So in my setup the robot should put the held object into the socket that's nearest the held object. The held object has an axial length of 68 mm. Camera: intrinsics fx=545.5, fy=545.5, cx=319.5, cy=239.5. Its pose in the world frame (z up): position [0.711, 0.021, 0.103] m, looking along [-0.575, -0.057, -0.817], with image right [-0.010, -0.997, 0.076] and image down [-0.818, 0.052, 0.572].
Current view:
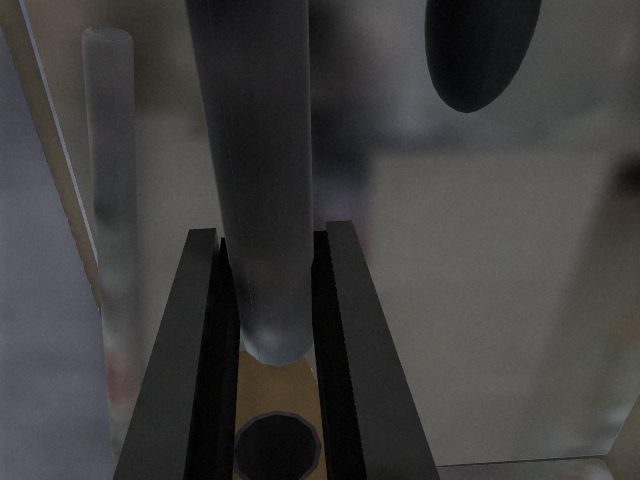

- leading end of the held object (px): [279, 339]
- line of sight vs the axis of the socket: 34 degrees
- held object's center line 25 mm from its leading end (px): [268, 225]
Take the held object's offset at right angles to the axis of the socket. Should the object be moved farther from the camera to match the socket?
Yes
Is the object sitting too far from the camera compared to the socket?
No
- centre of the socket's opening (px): [276, 448]
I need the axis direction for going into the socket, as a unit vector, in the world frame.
[-1.00, 0.00, 0.00]
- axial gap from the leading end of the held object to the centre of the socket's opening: 32.2 mm
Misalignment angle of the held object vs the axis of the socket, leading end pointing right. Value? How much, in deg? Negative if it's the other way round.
+1
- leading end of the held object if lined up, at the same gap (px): [265, 333]
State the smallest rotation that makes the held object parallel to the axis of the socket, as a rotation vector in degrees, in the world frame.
[0, 8, -1]
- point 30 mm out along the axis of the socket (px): [266, 342]
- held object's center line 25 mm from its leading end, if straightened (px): [269, 210]
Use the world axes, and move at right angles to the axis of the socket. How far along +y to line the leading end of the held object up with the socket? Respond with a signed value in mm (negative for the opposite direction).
+2.4
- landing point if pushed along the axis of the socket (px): [288, 454]
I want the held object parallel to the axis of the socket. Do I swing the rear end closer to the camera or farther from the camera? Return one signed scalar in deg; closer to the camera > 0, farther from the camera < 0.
-8
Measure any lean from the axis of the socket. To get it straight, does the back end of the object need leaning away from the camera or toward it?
Away from the camera
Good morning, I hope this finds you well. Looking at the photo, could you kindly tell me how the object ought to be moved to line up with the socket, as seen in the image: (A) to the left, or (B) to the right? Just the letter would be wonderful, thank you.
A
